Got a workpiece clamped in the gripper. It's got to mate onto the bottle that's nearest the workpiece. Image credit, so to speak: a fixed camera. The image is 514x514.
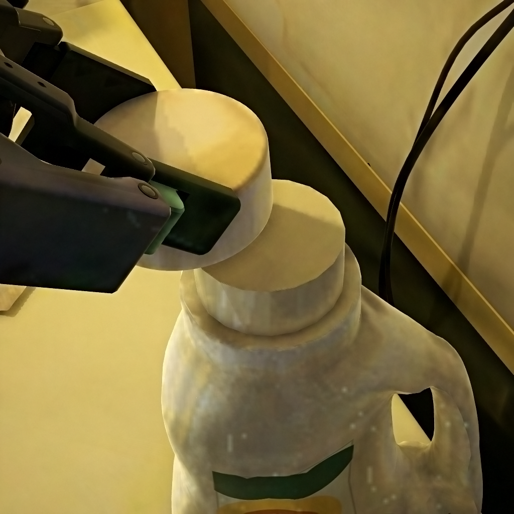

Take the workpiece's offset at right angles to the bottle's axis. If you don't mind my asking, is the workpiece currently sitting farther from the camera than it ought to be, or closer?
closer
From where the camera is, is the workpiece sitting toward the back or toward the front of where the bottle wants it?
front
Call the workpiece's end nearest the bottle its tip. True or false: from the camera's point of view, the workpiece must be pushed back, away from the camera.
True
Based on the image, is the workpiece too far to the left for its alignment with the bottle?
Yes
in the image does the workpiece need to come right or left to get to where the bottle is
right
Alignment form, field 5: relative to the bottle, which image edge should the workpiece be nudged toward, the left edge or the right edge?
Right edge
